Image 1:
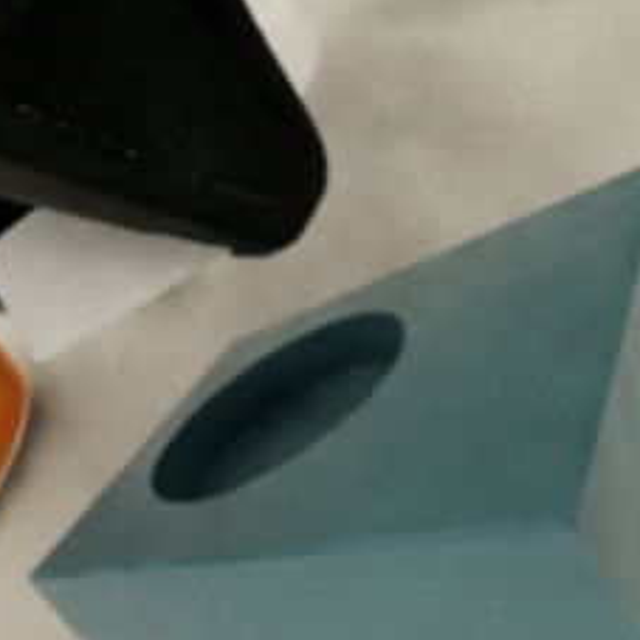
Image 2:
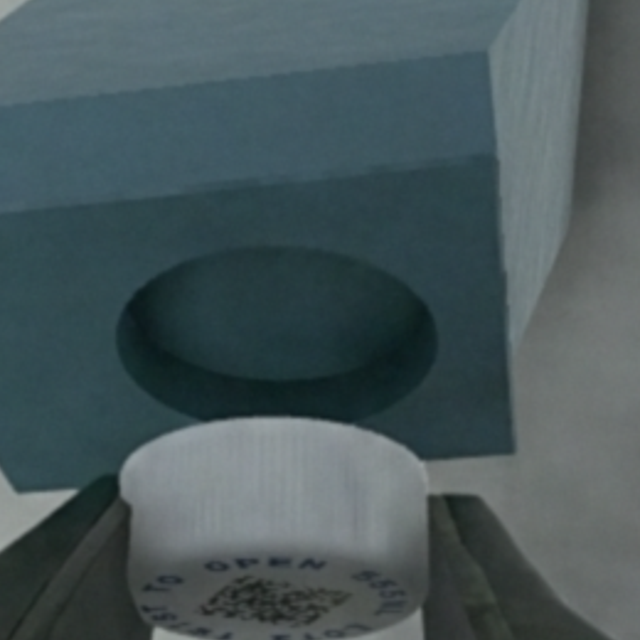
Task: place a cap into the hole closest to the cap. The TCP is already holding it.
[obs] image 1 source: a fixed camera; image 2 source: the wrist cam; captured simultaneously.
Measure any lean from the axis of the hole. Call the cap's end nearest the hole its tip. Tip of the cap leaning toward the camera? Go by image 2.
Yes

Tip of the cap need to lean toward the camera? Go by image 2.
No

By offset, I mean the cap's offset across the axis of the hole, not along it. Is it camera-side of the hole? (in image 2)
Yes.
